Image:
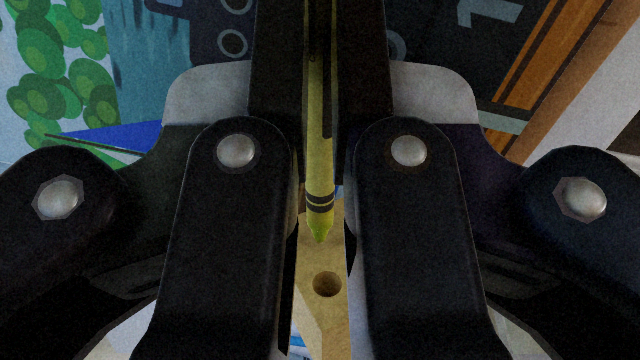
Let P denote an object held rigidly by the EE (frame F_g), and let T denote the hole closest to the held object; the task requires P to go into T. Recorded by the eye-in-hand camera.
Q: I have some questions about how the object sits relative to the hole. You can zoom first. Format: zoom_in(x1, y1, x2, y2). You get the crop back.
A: zoom_in(240, 140, 440, 340)
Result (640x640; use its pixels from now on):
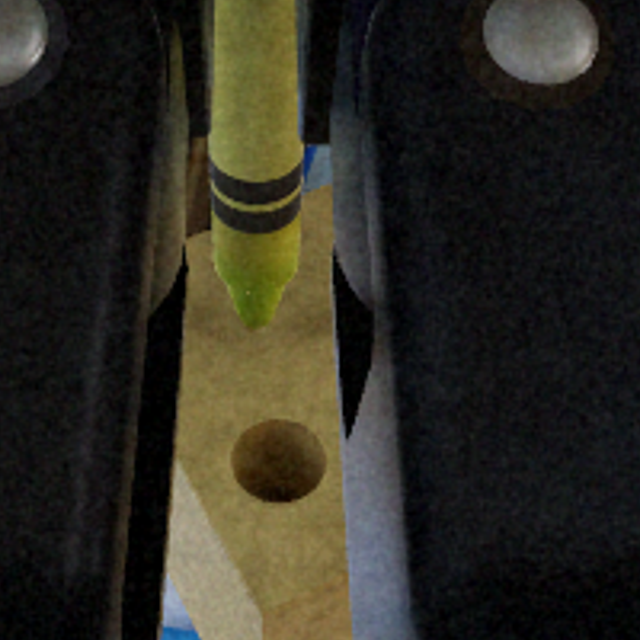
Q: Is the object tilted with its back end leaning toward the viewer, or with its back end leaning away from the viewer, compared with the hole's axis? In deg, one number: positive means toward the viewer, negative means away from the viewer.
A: 1
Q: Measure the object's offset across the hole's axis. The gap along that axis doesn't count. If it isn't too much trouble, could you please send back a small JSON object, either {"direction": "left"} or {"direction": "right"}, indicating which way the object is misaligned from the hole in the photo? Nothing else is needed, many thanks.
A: {"direction": "left"}
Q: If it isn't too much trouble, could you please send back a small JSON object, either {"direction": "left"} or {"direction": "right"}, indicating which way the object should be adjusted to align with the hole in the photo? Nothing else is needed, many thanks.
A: {"direction": "right"}
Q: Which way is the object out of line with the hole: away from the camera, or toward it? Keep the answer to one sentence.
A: It is out of line away from the camera.
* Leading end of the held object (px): [255, 320]
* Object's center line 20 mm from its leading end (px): [256, 180]
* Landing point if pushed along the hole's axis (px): [255, 335]
